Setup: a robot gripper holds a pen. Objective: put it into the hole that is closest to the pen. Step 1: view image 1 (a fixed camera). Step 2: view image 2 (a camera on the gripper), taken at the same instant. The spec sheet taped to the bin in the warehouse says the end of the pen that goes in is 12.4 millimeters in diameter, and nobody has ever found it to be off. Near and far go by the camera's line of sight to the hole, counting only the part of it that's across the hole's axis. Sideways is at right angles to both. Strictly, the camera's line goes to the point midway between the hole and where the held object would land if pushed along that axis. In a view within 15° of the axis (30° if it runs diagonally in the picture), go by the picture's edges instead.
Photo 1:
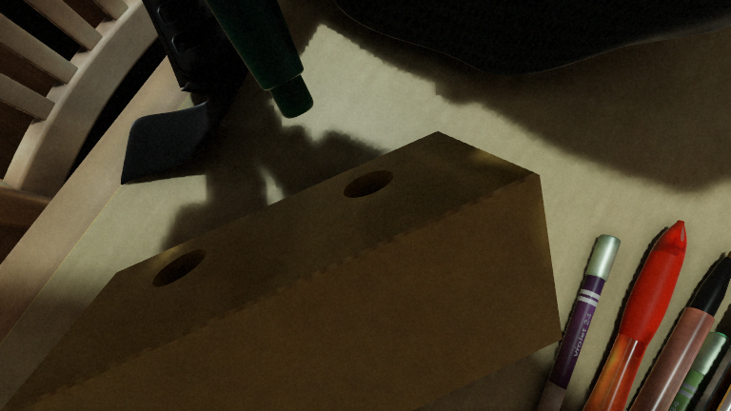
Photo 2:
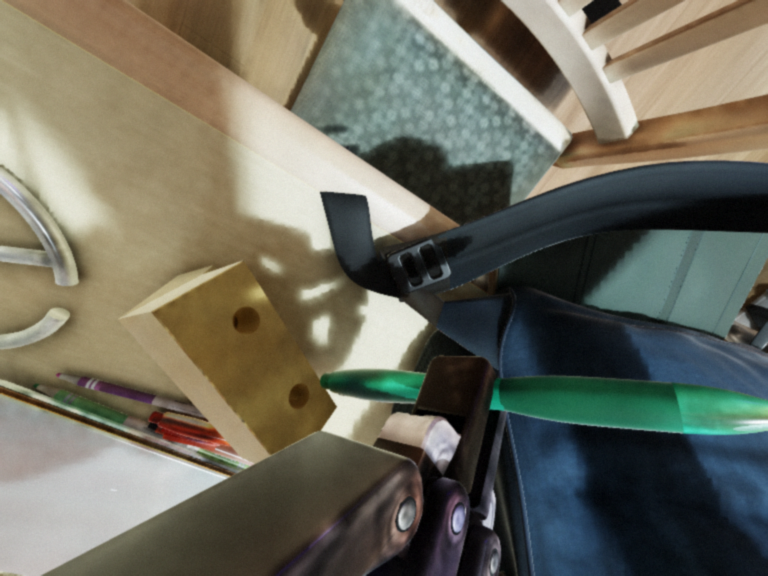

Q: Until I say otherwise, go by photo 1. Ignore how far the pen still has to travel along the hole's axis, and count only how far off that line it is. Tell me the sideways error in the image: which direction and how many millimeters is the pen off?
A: Left, 8.2 mm

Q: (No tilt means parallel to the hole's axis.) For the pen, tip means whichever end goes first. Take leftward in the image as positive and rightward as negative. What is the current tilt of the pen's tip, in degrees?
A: -3°

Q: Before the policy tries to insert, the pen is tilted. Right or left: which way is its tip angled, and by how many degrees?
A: Right, 3 degrees

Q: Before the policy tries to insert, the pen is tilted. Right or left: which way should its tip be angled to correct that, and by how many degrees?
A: Left, 3 degrees

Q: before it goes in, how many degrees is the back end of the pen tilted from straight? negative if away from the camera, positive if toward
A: +2°

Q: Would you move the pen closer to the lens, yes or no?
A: Yes

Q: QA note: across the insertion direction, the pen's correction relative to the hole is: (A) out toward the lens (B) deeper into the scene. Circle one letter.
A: A

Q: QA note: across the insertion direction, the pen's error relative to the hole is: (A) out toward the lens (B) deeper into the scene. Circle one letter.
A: B
